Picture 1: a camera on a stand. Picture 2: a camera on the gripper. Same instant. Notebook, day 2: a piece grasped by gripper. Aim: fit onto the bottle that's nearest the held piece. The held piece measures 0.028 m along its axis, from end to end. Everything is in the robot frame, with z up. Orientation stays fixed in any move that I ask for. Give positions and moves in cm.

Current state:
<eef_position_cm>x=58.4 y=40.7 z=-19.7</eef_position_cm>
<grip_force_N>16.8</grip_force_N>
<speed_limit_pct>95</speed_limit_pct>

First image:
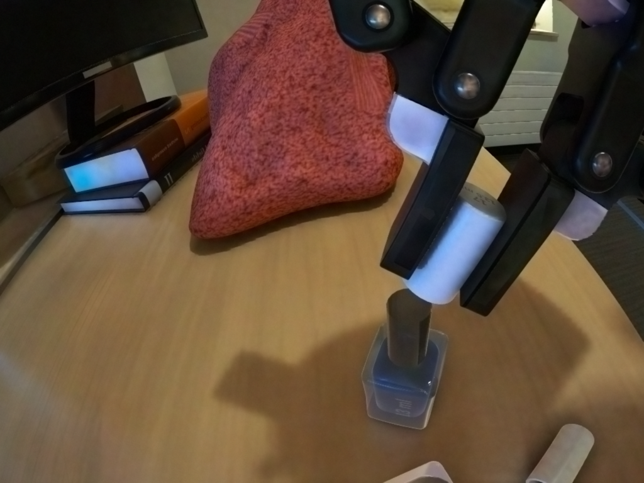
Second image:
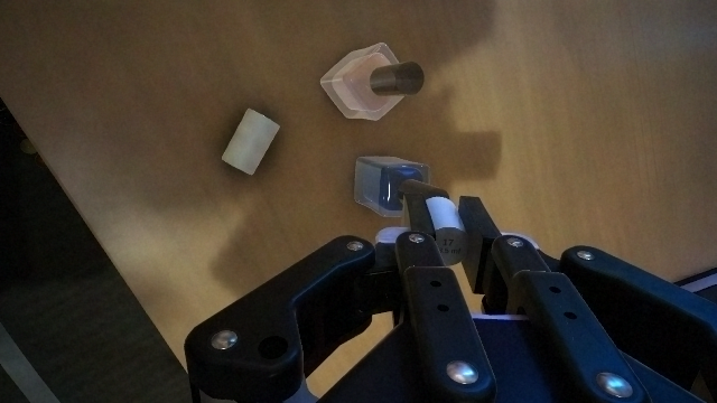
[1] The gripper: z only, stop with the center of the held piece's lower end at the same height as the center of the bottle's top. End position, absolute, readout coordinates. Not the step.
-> x=58.4 y=40.7 z=-20.4

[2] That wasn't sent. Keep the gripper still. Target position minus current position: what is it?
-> x=0.0 y=0.0 z=0.0
